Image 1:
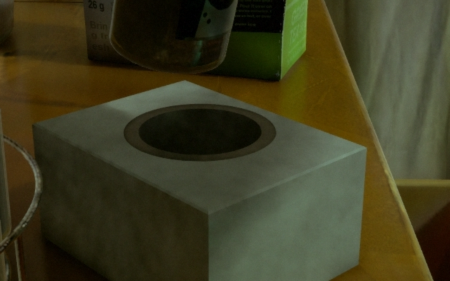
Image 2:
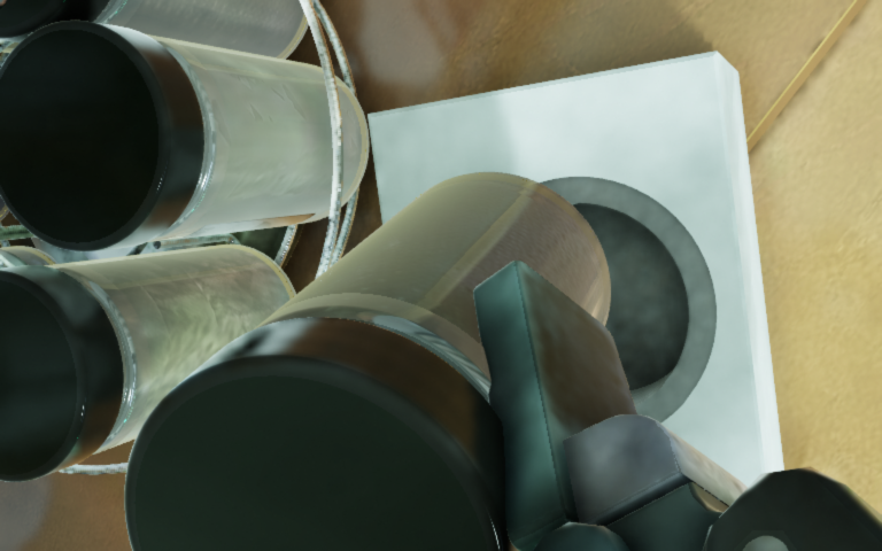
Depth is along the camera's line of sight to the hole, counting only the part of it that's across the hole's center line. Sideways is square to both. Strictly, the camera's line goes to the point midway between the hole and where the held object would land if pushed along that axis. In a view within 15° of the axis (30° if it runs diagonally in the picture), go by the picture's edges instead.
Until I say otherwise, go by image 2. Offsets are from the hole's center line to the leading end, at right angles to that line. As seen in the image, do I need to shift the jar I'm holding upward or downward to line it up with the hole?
downward
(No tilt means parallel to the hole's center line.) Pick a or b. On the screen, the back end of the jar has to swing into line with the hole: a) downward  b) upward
b
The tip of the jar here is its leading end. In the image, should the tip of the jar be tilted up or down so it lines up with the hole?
down
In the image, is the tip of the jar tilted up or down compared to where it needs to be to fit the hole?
up
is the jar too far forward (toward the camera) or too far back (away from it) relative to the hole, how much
too far back, 3.3 mm
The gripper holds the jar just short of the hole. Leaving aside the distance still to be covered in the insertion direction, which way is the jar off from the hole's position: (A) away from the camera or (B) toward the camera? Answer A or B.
A
